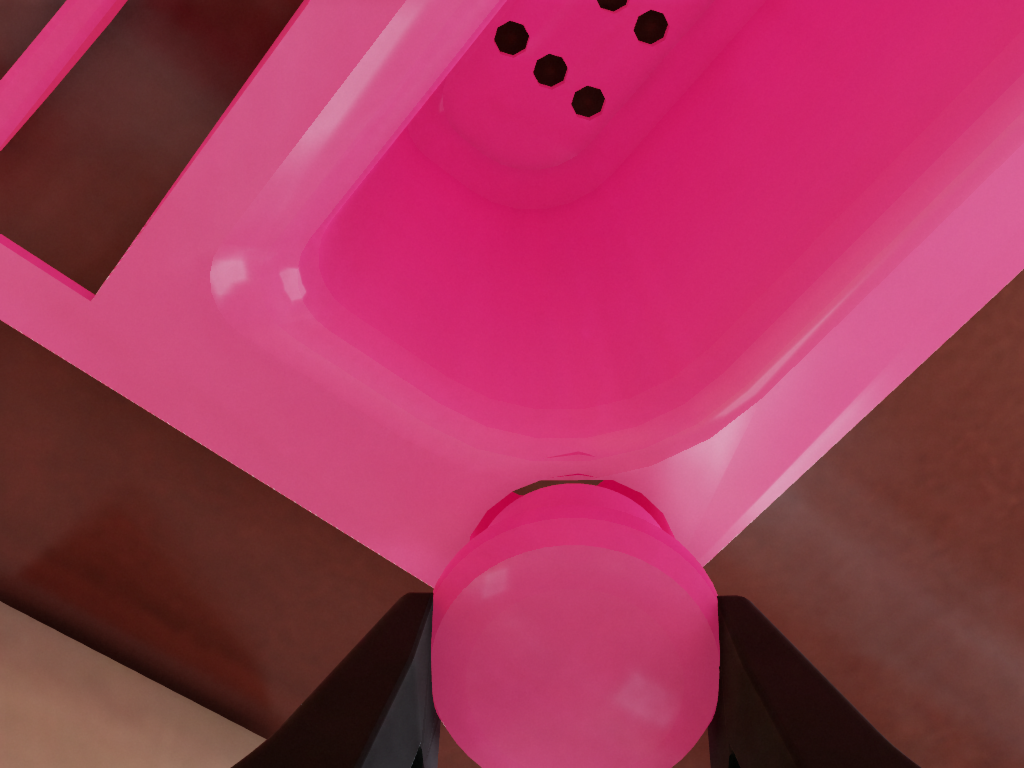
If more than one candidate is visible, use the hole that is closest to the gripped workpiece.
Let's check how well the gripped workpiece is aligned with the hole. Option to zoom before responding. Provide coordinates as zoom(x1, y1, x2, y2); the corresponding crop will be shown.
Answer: zoom(340, 328, 780, 768)
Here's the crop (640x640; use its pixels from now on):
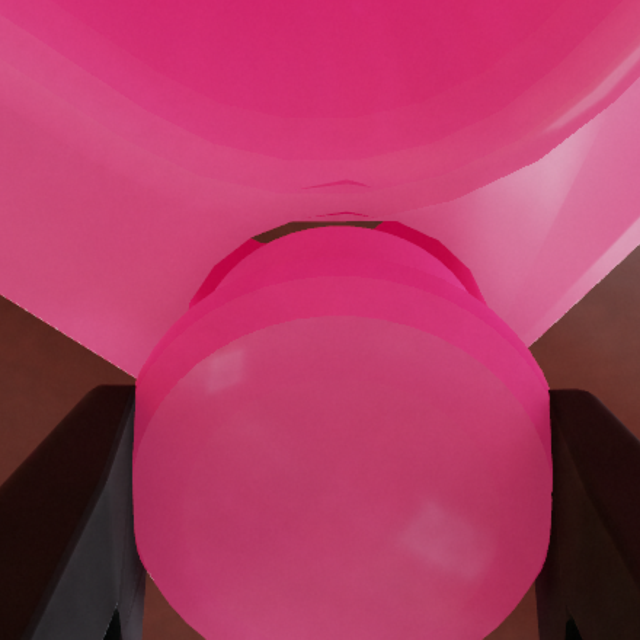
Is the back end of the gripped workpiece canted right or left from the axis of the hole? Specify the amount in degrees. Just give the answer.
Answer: left, 4°
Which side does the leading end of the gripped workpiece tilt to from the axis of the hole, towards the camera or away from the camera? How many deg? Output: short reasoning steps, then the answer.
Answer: If it were straight, the gripped workpiece would be seen about 37° from end-on
It's seen about 27° from end-on
Its back end leans 37 - 27 = 10° towards the camera, so its leading end points away from the camera
So: away, 10°
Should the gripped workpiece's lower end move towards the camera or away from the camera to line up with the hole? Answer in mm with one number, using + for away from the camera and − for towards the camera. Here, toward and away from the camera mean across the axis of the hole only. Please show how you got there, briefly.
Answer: Leading end at (340, 361), hole at (336, 340)
Gap along the axis ≈ 5.0 mm
Pushed straight in, it lands at (334, 322)
Its miss has a component of 18.2 px towards the camera
Scale that way ≈ 10.44 px/mm
Offset = 18.2 / 10.44 = 1.7 mm
So: 1.7
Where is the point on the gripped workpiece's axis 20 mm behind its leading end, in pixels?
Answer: (340, 507)
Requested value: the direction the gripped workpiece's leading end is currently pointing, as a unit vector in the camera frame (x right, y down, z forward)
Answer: [0.05, -0.31, 0.95]
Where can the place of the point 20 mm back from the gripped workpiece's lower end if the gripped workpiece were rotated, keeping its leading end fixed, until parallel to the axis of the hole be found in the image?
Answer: (370, 549)
